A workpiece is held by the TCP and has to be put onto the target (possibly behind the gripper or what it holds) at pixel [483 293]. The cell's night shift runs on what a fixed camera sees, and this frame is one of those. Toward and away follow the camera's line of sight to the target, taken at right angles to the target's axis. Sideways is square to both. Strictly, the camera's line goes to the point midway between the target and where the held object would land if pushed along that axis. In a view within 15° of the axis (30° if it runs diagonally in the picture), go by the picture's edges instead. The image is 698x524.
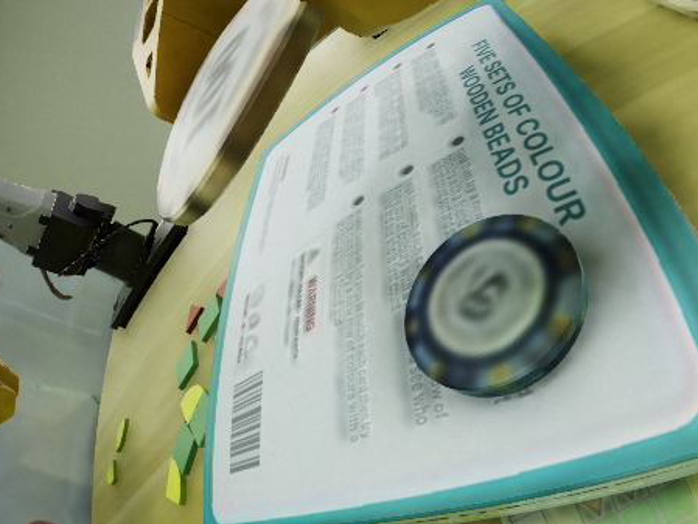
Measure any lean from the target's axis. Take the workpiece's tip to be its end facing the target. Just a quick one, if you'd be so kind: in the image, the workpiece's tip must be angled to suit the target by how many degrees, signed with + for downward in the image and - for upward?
+12.0°

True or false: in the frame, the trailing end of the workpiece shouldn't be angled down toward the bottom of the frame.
True

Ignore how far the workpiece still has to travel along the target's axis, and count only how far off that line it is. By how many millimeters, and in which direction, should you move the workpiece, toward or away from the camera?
9.6 mm toward the camera
